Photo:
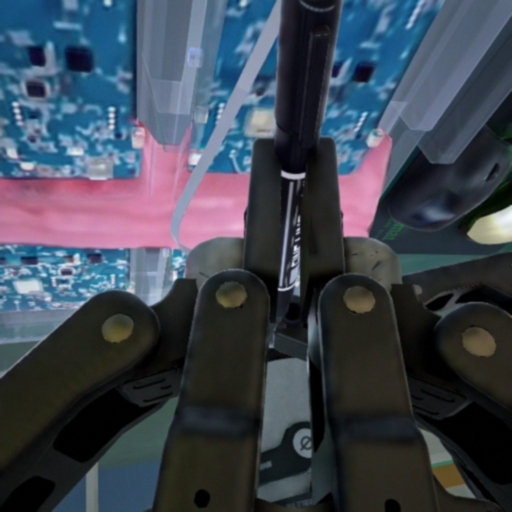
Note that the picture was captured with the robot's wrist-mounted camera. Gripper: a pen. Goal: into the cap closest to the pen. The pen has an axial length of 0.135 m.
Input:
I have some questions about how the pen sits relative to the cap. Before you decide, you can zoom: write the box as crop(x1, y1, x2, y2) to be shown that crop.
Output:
crop(220, 270, 320, 370)
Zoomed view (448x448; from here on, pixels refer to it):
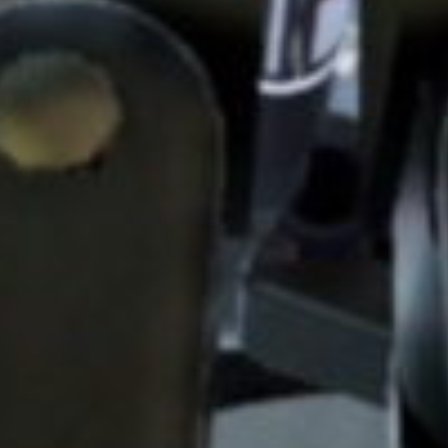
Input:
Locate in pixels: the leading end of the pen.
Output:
[254, 239]
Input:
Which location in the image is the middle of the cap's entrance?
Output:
[323, 185]
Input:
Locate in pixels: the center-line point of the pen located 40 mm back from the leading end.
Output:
[277, 32]
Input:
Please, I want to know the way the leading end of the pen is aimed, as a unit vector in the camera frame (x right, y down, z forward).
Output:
[0.00, 0.51, 0.86]
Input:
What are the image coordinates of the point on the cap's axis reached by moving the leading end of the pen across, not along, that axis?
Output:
[323, 185]
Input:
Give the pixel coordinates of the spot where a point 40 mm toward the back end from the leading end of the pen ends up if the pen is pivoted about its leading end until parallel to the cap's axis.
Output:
[270, 32]
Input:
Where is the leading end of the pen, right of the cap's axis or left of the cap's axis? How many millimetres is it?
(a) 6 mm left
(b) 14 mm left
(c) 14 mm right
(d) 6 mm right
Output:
a
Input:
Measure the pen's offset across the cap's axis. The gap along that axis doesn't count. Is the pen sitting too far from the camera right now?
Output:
No
